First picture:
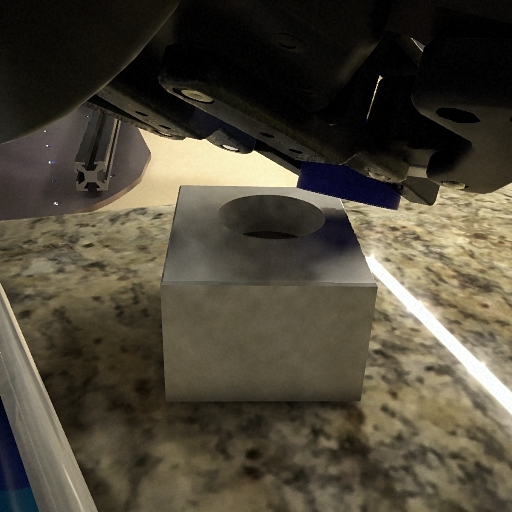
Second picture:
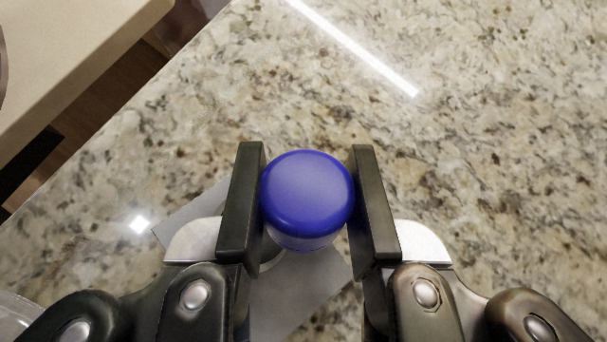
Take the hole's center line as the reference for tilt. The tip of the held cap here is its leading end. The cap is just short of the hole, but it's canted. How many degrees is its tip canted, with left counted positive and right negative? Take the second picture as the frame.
-3°
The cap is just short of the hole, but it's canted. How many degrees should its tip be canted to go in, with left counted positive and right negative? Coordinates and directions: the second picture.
+3°
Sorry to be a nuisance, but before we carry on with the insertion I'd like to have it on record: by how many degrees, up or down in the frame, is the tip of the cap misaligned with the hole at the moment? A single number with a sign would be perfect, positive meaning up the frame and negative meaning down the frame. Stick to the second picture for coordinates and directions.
-24°
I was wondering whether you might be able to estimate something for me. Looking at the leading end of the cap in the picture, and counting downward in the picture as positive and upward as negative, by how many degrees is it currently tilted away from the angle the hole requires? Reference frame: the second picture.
+24°
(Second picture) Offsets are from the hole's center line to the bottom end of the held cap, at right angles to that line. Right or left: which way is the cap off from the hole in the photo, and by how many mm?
Right, 20.6 mm
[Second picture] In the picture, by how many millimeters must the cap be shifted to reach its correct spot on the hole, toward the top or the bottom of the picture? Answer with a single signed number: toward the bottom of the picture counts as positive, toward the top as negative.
+7.6 mm
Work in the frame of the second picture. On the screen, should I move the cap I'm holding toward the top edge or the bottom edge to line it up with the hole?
bottom
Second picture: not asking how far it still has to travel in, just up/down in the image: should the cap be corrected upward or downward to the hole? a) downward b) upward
a
